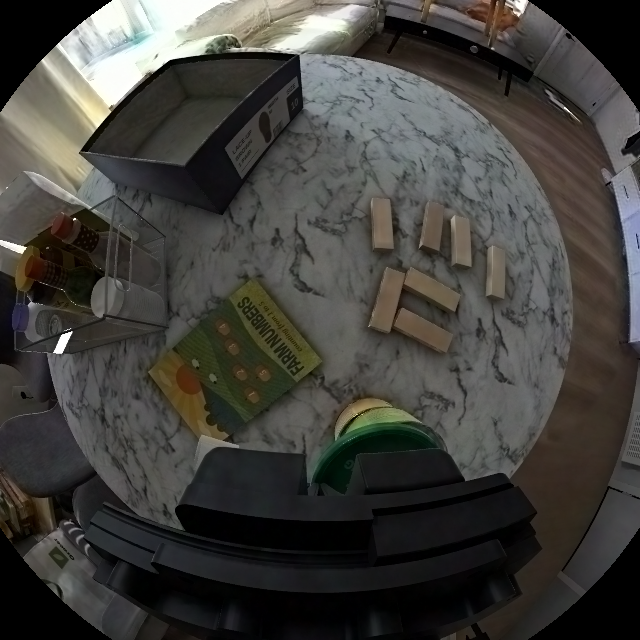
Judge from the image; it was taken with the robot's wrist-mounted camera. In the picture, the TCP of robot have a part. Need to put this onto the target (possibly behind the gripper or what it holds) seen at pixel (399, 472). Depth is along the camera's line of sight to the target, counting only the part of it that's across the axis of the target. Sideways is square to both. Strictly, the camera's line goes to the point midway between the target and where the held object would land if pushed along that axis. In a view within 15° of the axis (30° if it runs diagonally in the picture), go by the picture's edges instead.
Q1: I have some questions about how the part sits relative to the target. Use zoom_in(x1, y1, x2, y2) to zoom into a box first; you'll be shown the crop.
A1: zoom_in(260, 340, 510, 590)
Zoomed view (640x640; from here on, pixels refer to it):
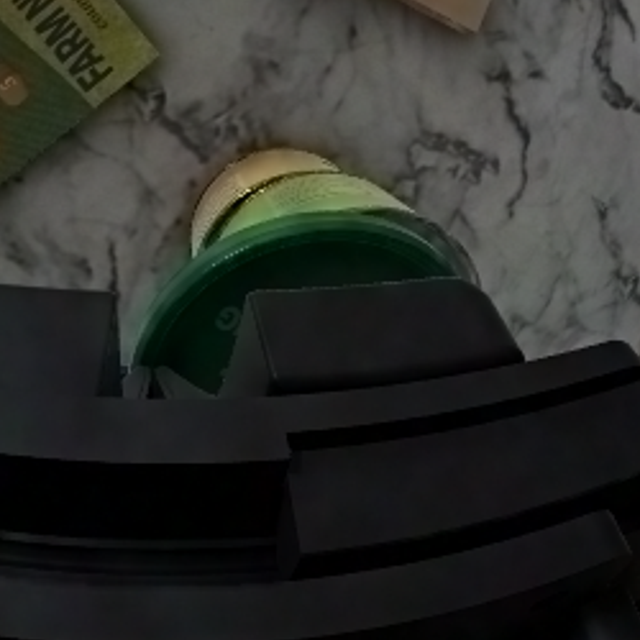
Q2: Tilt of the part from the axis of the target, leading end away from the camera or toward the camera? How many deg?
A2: 3 degrees toward
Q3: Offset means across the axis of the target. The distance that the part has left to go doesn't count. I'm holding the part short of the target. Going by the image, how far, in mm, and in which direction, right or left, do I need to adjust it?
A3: 15.8 mm, right
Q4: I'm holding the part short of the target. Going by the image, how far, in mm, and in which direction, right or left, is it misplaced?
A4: 15.8 mm, left
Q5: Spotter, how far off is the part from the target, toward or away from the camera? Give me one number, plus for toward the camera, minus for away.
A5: +17.4 mm
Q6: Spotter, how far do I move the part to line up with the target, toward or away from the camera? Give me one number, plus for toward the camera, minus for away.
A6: -17.4 mm
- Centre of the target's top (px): (356, 339)
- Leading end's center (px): (307, 371)
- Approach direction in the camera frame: [0.02, 0.14, 0.99]
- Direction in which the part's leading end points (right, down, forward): [0.00, 0.09, 1.00]
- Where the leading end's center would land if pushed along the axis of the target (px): (286, 321)
